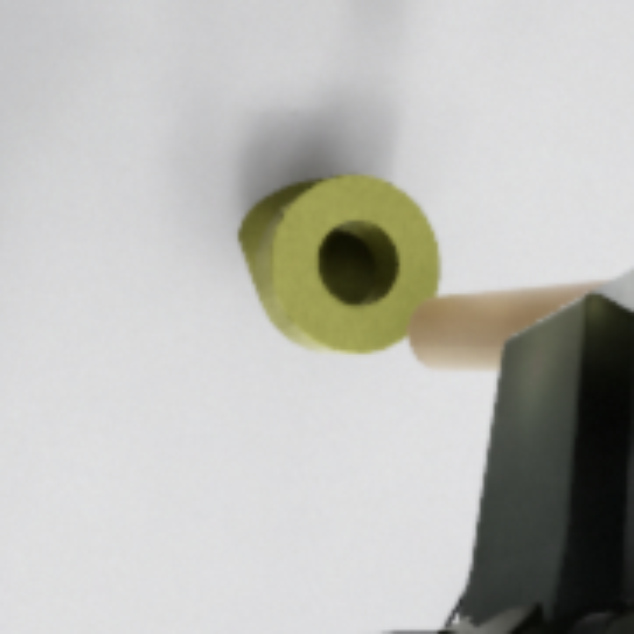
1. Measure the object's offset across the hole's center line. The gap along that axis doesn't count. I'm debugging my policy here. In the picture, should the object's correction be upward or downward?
Upward
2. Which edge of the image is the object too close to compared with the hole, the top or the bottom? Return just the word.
bottom
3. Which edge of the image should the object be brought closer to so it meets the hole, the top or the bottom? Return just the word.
top
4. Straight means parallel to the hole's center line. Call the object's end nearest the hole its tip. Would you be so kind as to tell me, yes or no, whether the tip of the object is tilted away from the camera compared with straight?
No
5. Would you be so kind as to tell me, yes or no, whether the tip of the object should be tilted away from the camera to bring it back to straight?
Yes
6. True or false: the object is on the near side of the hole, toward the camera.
False
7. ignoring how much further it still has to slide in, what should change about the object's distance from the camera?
make it closer
